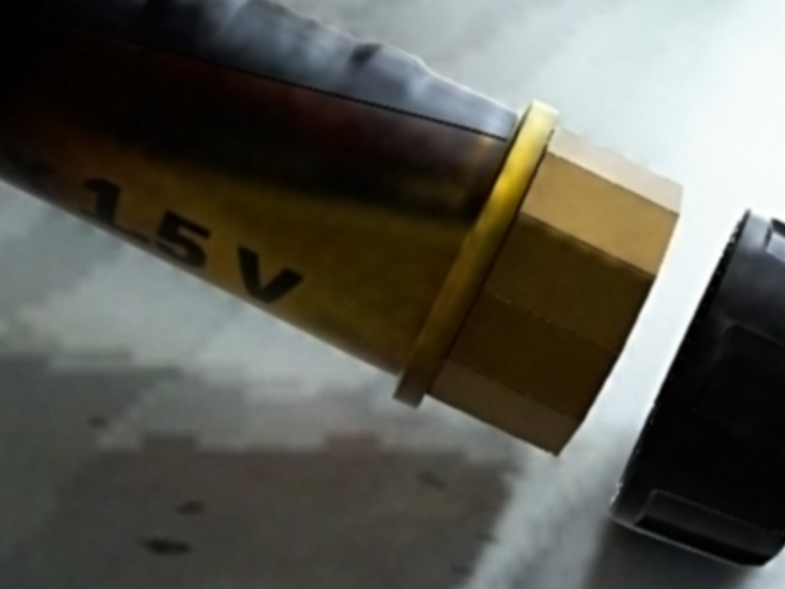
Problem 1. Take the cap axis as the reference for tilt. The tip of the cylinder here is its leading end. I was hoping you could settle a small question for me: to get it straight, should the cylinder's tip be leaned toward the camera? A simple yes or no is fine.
Yes
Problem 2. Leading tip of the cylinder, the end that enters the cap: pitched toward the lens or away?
Away
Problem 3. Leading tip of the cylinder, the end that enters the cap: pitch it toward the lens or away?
Toward the lens
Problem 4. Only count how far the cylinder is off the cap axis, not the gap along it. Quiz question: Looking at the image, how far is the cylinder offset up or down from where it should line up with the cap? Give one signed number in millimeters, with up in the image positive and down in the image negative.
+1.5 mm
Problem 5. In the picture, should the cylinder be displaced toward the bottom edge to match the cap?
Yes
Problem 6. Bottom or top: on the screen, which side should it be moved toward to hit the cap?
bottom
